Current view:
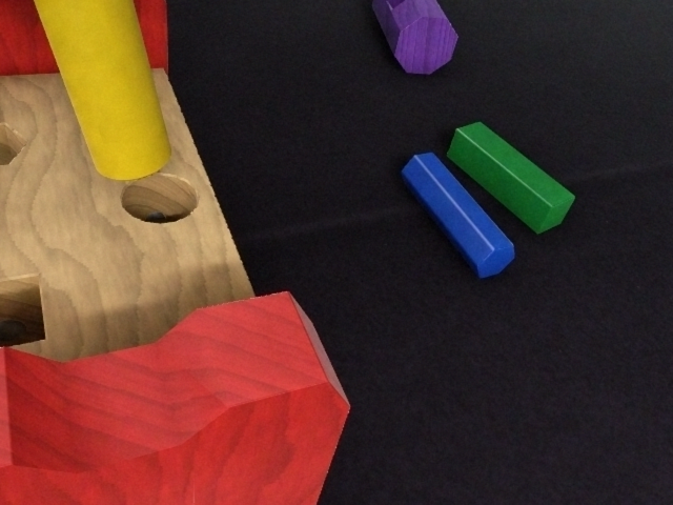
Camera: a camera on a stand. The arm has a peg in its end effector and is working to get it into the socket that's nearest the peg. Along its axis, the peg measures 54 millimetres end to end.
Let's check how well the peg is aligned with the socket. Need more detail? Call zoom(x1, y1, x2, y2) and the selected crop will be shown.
zoom(0, 0, 360, 360)
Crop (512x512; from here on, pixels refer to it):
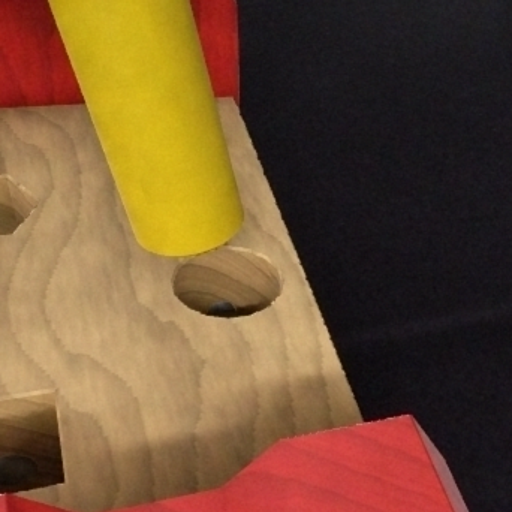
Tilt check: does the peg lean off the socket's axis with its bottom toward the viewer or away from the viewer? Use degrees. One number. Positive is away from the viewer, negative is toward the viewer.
-3
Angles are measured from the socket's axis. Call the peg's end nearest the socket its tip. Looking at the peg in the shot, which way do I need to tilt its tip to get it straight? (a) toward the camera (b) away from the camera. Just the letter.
b
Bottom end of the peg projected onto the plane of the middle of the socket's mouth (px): [195, 281]
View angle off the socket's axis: 49 deg
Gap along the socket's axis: 10 mm
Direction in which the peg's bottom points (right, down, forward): [0.03, 0.71, 0.70]
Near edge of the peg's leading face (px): [192, 260]
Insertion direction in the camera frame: [-0.17, 0.70, 0.70]
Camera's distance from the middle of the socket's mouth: 14.5 cm
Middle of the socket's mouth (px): [228, 280]
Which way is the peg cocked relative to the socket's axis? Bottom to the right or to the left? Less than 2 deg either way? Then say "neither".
Right
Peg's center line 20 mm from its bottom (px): [152, 103]
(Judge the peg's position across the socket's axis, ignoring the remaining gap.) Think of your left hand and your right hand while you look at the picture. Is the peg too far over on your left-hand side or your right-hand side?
It's too far over on the left-hand side.
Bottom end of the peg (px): [191, 228]
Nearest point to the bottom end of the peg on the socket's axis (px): [226, 228]
